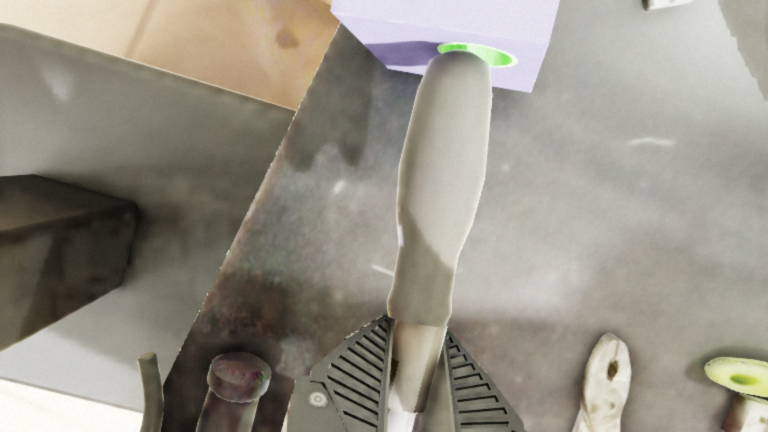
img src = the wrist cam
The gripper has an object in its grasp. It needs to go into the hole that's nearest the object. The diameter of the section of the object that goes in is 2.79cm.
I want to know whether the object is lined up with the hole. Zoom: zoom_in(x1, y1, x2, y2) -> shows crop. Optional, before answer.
zoom_in(380, 0, 680, 300)
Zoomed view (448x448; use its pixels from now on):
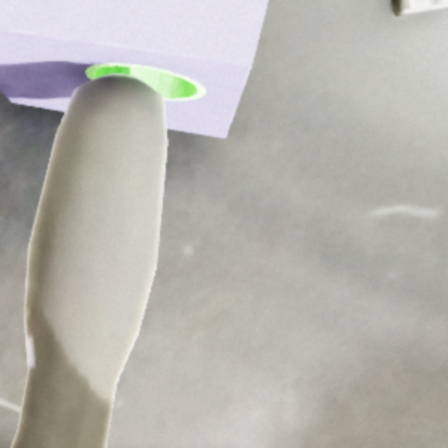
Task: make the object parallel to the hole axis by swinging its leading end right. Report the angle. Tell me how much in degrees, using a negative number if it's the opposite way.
1
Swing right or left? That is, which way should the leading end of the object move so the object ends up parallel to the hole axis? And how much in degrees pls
1° right
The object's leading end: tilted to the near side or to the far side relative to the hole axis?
far side
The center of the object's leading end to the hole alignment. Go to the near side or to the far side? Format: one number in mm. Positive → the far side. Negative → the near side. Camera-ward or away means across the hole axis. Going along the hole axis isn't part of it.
2.4
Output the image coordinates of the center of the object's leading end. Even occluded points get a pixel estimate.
x=122, y=85
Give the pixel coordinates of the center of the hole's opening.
x=144, y=83
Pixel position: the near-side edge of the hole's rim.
x=148, y=68
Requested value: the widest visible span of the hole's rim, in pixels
107
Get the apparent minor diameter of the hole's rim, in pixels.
27
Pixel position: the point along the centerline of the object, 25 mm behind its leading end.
x=104, y=173
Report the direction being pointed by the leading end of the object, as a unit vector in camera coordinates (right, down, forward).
[0.21, -0.97, 0.10]
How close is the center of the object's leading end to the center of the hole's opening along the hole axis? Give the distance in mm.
2.2 mm
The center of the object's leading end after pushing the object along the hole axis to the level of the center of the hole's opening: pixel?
x=124, y=77
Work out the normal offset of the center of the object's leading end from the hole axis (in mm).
6.1
